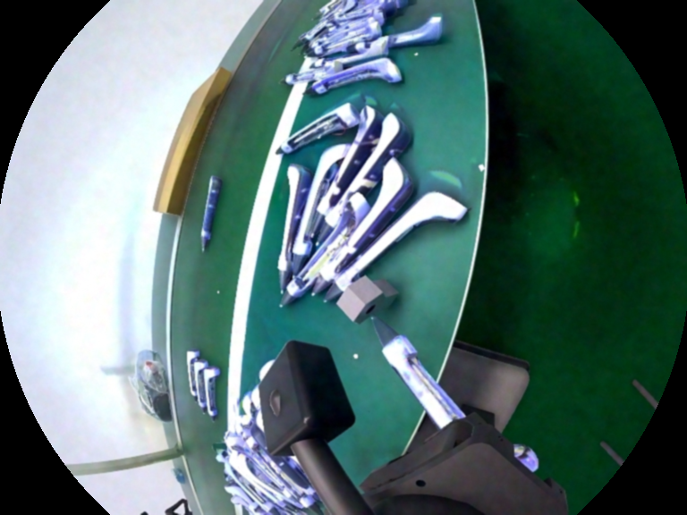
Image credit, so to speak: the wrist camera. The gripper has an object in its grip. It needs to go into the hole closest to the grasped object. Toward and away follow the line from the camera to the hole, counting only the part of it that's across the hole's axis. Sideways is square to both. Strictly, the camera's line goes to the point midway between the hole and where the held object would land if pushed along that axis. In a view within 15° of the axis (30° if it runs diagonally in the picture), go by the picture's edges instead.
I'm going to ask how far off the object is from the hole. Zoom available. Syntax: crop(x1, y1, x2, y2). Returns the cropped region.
crop(340, 270, 440, 370)
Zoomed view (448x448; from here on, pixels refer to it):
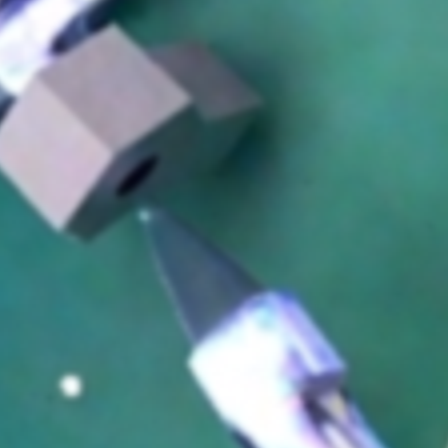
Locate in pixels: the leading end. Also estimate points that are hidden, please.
[140, 197]
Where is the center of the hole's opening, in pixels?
[137, 176]
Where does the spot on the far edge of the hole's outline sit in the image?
[142, 181]
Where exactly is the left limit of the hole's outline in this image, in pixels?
[116, 196]
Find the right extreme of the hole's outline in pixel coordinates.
[158, 155]
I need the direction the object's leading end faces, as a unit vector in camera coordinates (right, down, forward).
[-0.50, -0.57, 0.65]
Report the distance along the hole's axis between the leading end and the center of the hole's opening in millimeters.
3.6 mm
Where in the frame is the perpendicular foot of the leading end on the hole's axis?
[149, 188]
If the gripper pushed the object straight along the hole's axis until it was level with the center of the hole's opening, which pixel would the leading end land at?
[128, 185]
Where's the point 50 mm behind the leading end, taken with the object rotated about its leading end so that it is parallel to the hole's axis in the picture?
[323, 383]
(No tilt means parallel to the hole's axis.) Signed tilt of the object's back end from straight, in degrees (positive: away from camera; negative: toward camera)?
-12°
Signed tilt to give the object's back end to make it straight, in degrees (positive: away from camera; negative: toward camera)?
+12°
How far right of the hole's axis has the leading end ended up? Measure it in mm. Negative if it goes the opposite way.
-2.5
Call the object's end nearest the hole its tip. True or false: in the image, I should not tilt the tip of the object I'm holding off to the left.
False
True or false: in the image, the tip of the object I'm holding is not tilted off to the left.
True
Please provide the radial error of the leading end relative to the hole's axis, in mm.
2.5 mm
